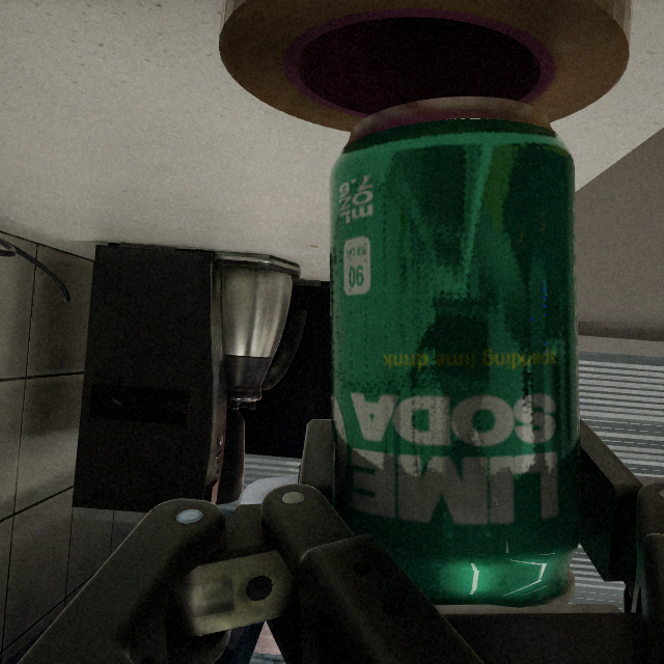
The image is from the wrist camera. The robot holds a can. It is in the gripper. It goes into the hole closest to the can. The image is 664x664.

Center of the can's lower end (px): (447, 132)
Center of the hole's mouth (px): (415, 77)
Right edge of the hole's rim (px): (538, 81)
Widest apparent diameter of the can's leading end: 201 px
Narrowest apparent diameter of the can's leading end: 65 px
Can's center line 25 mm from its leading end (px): (448, 236)
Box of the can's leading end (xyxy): [349, 94, 549, 160]
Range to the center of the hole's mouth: 17.1 cm
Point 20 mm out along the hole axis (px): (409, 159)
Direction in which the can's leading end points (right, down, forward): [-0.01, -1.00, 0.02]
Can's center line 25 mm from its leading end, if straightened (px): (439, 235)
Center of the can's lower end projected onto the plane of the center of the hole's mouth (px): (451, 77)

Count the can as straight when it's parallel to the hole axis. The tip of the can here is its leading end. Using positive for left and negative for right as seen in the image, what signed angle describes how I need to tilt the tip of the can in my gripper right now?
-5°
